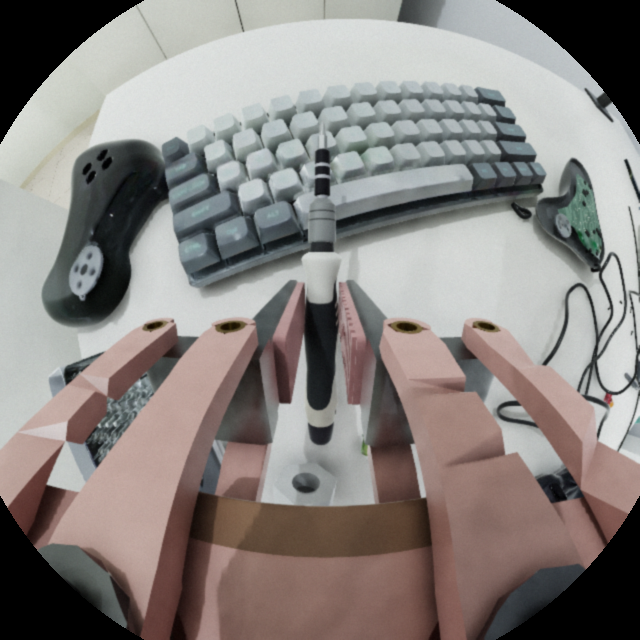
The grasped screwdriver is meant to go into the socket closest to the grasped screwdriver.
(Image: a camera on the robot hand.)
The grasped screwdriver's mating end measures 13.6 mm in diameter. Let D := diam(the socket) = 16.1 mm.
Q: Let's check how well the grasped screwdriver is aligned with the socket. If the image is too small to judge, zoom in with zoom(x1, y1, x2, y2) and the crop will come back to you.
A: zoom(240, 330, 430, 520)
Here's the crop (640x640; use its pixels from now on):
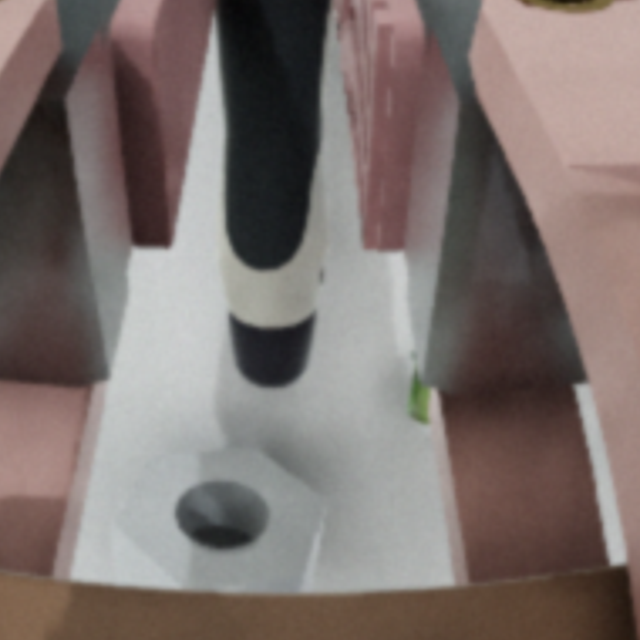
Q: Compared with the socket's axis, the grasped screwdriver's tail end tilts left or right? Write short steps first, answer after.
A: Leading end at (271, 374)
50 mm back along its center line: (273, 83)
If it were straight, that would be at (301, 81)
The difference has a component of 27.5 px left
At about 7.55 px/mm, that's 27.5 / 7.55 = 3.6 mm
Its tail end leans asin(3.6 / 50) = 4° that way, so its leading end points right
=> Left
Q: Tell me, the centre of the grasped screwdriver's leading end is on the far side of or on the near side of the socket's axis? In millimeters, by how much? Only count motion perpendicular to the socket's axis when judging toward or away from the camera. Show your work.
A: Leading end at (271, 374), socket at (222, 513)
Gap along the axis ≈ 26.2 mm
Pushed straight in, it lands at (259, 483)
Its miss has a component of 33.7 px to the far side
Scale that way ≈ 4.12 px/mm
Offset = 33.7 / 4.12 = 8.2 mm
=> Far side, 8.2 mm
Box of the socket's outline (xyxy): [175, 480, 269, 548]
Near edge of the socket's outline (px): (218, 548)
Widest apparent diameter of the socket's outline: 94 px
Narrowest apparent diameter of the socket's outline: 68 px
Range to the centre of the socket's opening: 15.1 cm
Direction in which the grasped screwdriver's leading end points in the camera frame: [-0.01, 0.97, 0.23]
